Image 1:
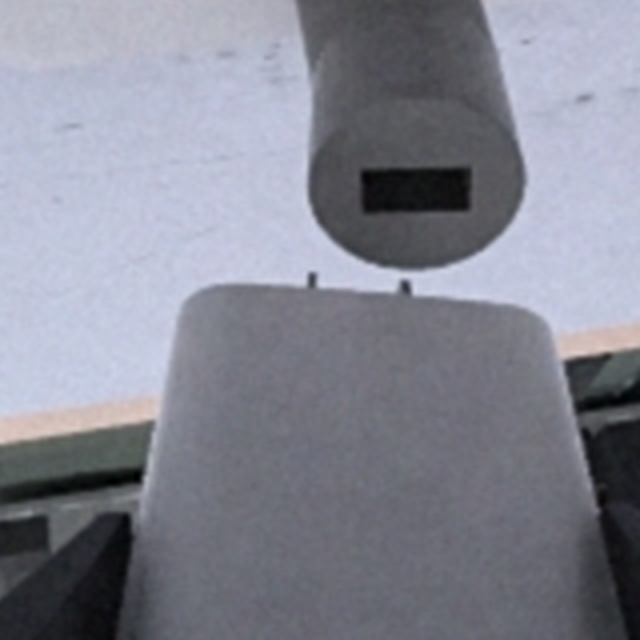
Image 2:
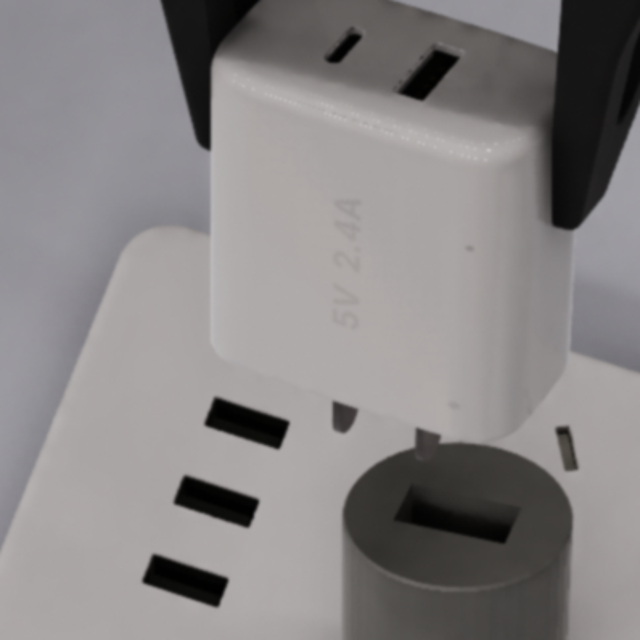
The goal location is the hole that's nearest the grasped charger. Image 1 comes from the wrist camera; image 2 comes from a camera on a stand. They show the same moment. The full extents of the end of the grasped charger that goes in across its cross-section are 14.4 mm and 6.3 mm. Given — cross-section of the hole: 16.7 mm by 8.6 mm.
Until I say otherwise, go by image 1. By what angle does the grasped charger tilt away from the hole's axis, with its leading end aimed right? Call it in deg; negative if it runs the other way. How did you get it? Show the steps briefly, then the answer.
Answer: Leading end at (356, 283)
50 mm back along its center line: (365, 608)
If it were straight, that would be at (359, 609)
The difference has a component of 5.7 px right
At about 9.65 px/mm, that's 5.7 / 9.65 = 0.6 mm
Its rear end leans asin(0.6 / 50) = 1° that way, so its leading end points left
Answer: -1
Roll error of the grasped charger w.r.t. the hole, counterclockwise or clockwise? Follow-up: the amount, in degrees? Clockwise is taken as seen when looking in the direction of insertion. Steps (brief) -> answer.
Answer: Across its leading end, its midline runs from (306, 279) to (406, 286)
Matched to the hole, that would run from (306, 284) to (407, 281)
So it's rolled about 9° clockwise
Answer: 9 deg clockwise
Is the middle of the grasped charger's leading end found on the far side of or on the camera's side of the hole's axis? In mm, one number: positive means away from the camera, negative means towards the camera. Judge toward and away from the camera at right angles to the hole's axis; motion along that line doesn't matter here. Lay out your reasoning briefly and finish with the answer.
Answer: Image 1: leading end at (356, 283), hole at (416, 190)
Image 2: leading end at (386, 442), hole at (457, 513)
Let g be the gap along the axis, d the offset away from image 1's camera, and s the offset to the right in image 1
s ≈ -9.3 mm
In image 1 it looks 12.4 mm out along the axis: 0.61 g + 0.79 d + 0.04 s = 12.4
In image 2 it looks 9.9 mm out along the axis: 0.77 g - 0.61 d - 0.17 s = 9.9
Solving: g = 14.7 mm, d = 4.9 mm
Answer: 4.9
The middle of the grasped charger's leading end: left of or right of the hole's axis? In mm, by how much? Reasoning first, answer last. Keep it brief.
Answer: Leading end at (356, 283), hole at (416, 190)
Gap along the axis ≈ 14.7 mm
Pushed straight in, it lands at (356, 218)
Its miss has a component of 60.8 px left
Scale that way ≈ 6.55 px/mm
Offset = 60.8 / 6.55 = 9.3 mm
Answer: 9.3 mm left
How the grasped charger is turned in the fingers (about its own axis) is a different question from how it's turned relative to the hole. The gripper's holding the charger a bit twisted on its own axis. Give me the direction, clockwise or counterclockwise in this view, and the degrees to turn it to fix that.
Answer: Counterclockwise, 8°
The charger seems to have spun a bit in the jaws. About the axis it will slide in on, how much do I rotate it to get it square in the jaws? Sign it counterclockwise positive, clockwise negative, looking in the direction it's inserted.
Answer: 8°
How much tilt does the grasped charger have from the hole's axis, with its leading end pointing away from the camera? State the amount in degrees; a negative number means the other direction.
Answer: 0
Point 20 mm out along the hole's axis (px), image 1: (423, 279)
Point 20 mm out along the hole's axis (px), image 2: (459, 405)
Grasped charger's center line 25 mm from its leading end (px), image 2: (390, 302)
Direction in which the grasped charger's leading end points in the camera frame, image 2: [-0.02, 0.78, 0.62]
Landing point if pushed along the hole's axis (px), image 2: (385, 522)
